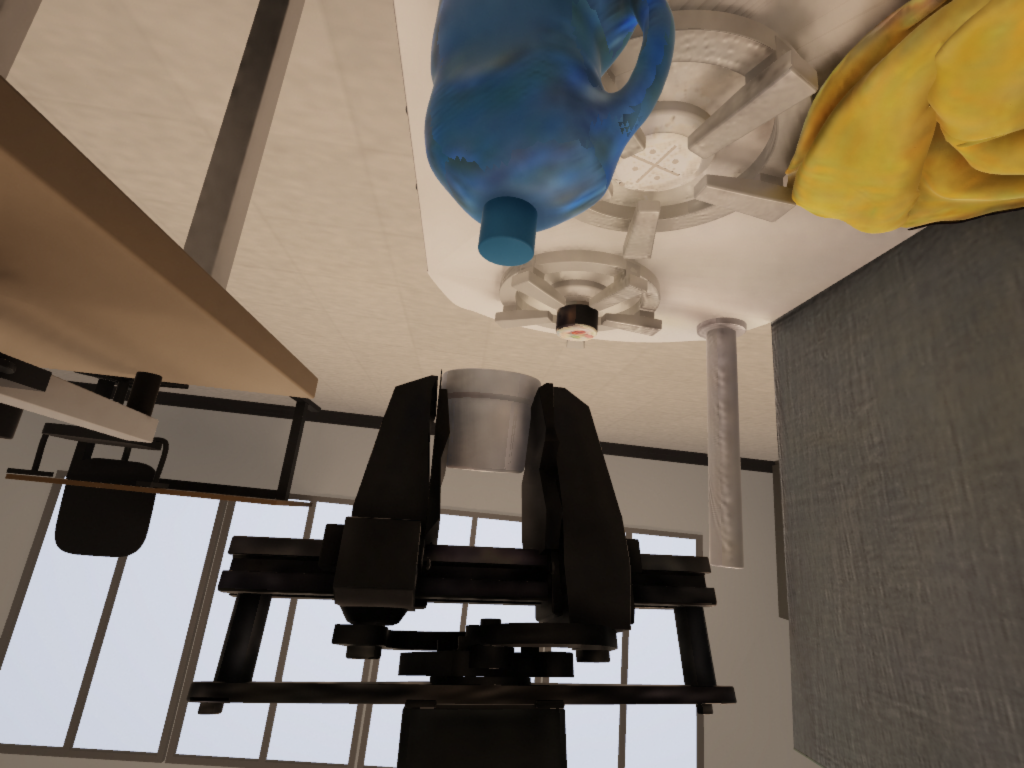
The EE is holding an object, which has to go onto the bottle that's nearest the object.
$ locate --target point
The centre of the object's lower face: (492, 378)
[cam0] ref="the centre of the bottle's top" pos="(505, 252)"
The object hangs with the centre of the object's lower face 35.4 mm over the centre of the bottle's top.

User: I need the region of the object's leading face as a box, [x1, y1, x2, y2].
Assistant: [443, 367, 541, 387]
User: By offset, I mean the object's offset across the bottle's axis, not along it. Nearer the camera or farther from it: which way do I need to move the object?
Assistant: Nearer the camera.
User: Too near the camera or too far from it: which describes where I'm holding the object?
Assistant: Too far from it.
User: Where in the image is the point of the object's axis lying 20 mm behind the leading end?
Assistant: (485, 456)
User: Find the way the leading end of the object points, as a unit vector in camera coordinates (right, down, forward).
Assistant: [0.08, -0.98, 0.18]
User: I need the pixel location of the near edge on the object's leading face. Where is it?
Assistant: (493, 368)
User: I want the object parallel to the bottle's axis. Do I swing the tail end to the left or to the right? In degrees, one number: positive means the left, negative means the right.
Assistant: 1
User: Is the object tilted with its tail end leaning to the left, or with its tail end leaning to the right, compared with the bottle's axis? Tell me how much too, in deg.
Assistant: Right, 1°
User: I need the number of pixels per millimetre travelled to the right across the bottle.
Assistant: 3.7
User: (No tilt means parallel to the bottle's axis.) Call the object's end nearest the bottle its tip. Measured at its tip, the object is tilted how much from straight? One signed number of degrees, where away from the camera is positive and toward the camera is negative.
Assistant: -5°
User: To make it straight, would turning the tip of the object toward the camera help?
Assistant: No
